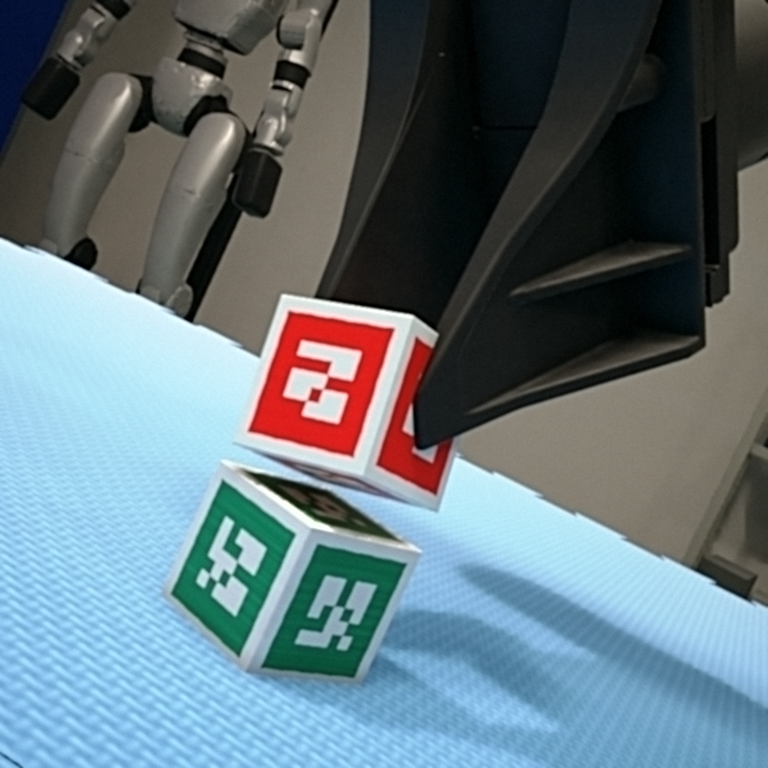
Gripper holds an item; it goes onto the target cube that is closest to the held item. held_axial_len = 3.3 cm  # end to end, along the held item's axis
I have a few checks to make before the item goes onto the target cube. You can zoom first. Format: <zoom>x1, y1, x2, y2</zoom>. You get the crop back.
<zoom>120, 240, 500, 620</zoom>
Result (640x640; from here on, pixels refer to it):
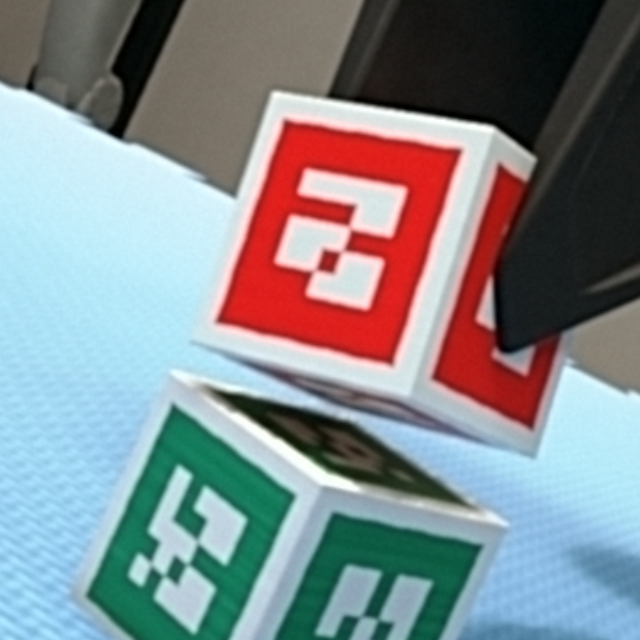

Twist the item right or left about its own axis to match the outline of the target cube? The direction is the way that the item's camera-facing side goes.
left

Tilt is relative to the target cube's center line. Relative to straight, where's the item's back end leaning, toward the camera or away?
It's leaning away from the camera.

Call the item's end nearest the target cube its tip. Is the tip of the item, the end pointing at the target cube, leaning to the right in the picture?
Yes

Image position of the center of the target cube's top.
(340, 447)

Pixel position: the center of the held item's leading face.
(365, 402)

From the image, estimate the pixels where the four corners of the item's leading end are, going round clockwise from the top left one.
(186, 342), (407, 399), (536, 460), (329, 405)

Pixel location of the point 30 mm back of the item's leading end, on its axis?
(438, 174)

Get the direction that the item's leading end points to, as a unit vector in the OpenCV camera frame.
[-0.30, 0.94, -0.17]

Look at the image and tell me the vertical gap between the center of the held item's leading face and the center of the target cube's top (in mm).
6.2 mm

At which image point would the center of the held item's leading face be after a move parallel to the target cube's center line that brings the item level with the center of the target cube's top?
(344, 448)
